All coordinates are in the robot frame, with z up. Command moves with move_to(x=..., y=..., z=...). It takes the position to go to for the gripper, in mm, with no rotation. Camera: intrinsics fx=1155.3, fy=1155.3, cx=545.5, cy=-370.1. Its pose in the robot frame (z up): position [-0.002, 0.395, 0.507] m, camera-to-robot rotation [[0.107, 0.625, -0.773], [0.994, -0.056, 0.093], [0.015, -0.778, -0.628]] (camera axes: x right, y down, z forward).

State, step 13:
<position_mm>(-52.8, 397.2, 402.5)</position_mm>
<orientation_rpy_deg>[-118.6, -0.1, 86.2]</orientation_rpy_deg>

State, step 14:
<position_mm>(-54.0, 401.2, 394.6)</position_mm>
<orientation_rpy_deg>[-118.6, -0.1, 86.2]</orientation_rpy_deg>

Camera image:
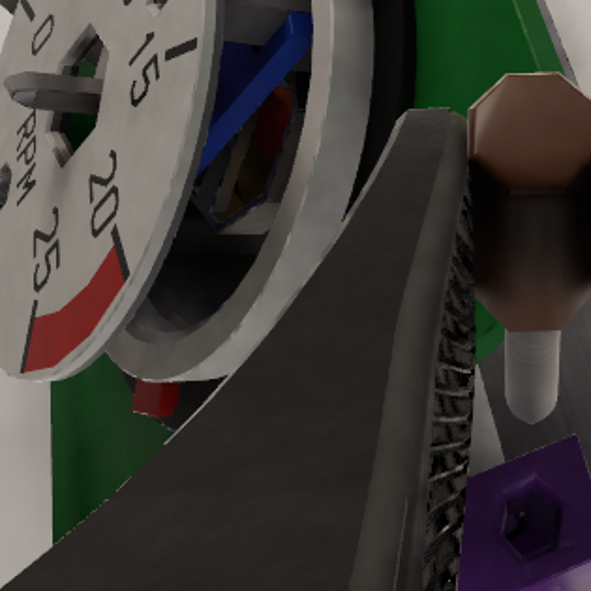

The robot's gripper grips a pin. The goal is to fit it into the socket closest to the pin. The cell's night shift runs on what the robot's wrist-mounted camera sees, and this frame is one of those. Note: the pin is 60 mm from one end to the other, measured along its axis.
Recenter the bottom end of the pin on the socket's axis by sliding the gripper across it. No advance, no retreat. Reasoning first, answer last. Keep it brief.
Now at (-54.0, 401.2, 394.6)
Move by (2.8, -0.5, 0.0)
x: -54.0 + 2.8 = -51.2
y: 401.2 - 0.5 = 400.7
z: 394.6 + 0.0 = 394.6
Answer: move_to(x=-51.2, y=400.7, z=394.6)

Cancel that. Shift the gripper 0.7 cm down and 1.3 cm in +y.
move_to(x=-54.0, y=414.2, z=387.6)

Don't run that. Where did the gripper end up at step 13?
(-52.8, 397.2, 402.5)
